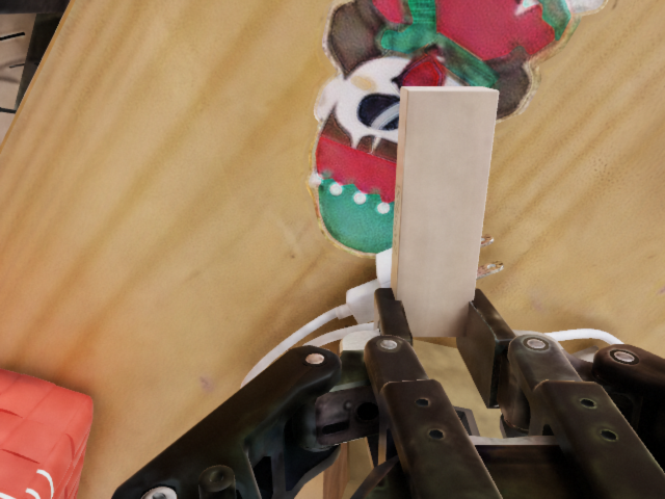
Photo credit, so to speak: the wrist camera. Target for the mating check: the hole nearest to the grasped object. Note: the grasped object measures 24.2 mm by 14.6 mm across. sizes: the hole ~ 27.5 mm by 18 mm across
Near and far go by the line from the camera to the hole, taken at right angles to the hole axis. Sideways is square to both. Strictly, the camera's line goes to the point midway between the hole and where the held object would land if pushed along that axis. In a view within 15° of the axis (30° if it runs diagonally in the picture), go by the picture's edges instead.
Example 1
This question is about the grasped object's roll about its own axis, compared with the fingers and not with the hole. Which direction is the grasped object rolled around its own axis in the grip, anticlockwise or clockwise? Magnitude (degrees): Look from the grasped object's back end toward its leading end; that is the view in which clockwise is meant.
0 degrees

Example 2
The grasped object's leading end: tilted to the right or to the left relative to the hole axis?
right

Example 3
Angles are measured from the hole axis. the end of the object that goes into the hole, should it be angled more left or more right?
left

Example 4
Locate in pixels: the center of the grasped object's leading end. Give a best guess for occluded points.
(427,325)

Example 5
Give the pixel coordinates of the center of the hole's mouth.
(434,422)

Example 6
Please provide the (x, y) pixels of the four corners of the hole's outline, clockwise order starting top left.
(394,397), (464,411), (476,449), (400,434)

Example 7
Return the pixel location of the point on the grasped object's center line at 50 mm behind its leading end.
(440,177)

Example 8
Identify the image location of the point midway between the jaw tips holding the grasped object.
(425,315)

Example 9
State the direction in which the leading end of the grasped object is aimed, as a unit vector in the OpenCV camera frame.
[-0.01, 0.93, 0.37]

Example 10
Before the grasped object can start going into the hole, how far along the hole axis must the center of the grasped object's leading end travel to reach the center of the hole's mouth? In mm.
36.9 mm

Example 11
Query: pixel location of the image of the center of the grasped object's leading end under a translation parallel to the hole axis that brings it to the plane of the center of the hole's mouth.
(394,408)
